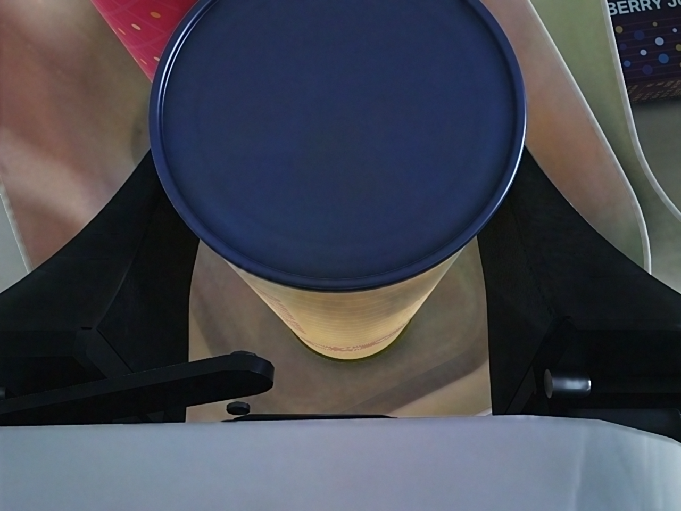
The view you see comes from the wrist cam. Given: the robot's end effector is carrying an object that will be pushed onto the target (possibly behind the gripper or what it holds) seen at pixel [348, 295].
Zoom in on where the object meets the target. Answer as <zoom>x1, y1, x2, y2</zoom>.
<zoom>190, 110, 530, 450</zoom>
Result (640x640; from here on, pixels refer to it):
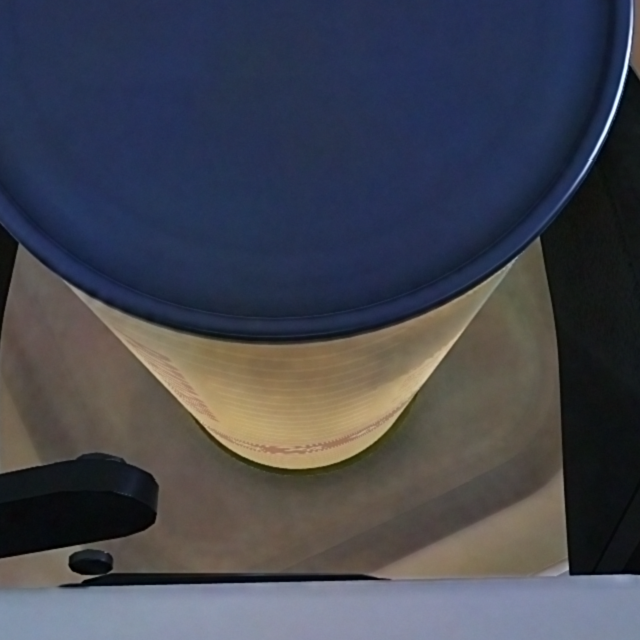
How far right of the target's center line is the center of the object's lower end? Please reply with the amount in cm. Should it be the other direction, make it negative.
-0.03
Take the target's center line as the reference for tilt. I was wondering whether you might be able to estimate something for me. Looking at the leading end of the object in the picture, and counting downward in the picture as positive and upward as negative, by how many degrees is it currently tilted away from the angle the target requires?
+3°
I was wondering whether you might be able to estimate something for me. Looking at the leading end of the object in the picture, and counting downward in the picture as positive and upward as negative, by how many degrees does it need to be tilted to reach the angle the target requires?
-3°
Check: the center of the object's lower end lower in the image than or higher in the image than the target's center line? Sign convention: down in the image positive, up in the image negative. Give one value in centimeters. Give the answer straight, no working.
+0.02
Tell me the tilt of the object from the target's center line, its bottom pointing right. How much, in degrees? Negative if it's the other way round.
-1
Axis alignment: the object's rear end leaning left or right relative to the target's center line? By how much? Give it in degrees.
Right, 1 degree
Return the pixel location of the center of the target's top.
(298, 348)
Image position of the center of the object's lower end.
(297, 345)
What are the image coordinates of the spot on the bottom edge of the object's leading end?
(297, 469)
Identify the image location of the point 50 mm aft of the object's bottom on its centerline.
(294, 309)
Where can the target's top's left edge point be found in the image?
(172, 349)
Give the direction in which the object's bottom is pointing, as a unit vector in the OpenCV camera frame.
[0.02, 0.23, 0.97]
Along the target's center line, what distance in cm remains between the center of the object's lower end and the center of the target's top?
Can't tell exactly from nearly end-on: about 0.00 to 2.00 cm. A side view would help.
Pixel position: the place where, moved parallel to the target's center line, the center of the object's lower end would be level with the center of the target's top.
(297, 349)
